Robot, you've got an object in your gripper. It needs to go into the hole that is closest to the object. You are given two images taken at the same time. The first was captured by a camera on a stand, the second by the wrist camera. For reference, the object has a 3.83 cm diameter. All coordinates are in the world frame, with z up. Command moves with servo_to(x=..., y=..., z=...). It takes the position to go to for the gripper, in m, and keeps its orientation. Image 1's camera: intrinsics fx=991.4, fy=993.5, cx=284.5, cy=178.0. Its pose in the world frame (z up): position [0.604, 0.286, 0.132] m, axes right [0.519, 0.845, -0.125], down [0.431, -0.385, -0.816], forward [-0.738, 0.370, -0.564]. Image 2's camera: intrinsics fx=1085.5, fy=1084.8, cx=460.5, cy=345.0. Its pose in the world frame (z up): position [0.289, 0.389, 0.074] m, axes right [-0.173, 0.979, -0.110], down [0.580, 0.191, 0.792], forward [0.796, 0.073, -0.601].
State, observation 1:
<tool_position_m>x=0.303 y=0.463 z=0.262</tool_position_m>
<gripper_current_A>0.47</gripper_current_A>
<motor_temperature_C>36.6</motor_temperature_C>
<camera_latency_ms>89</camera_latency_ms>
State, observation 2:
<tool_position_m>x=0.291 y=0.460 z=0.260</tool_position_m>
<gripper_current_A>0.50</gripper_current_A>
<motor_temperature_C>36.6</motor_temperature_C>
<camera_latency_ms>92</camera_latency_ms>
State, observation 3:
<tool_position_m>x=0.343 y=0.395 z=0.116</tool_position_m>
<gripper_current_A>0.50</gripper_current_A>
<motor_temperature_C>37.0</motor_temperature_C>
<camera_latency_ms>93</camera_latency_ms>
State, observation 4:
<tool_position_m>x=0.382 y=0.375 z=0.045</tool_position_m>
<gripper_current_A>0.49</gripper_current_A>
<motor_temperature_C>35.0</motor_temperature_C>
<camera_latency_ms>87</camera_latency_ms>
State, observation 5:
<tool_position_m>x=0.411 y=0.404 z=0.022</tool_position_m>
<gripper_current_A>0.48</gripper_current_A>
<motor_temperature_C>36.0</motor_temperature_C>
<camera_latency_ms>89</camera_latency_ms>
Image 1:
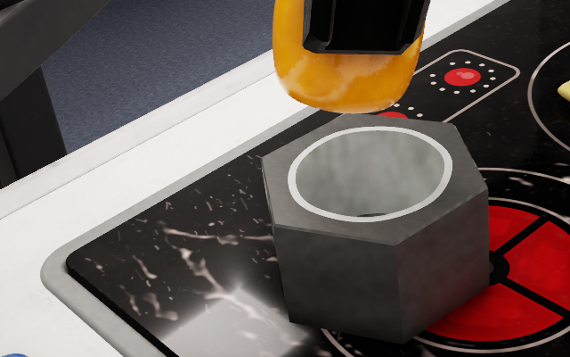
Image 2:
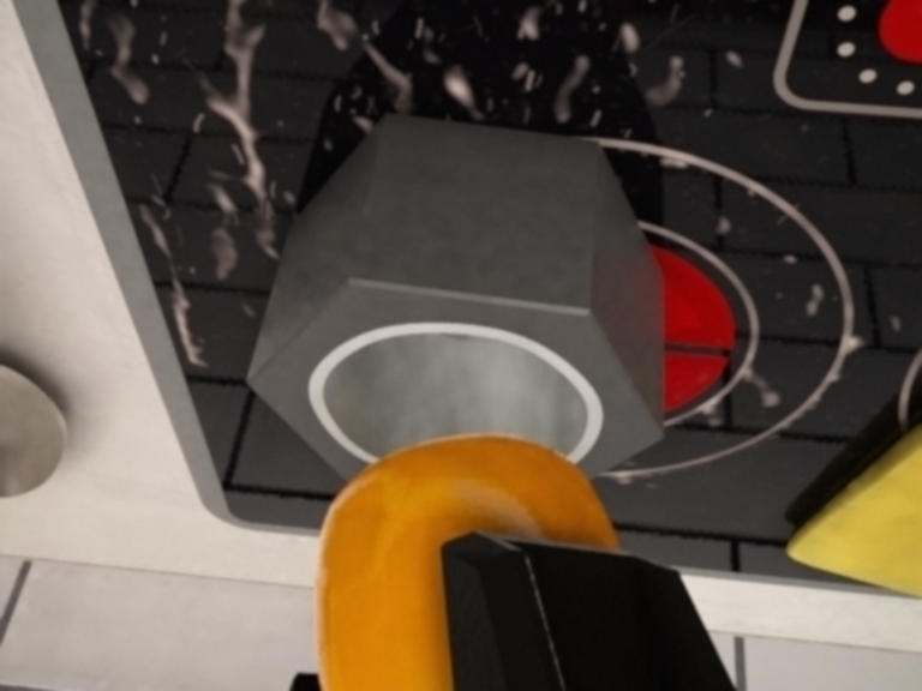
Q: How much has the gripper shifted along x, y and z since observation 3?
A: x=0.068 y=0.009 z=-0.094
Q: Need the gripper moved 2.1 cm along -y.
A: servo_to(x=0.411, y=0.383, z=0.022)
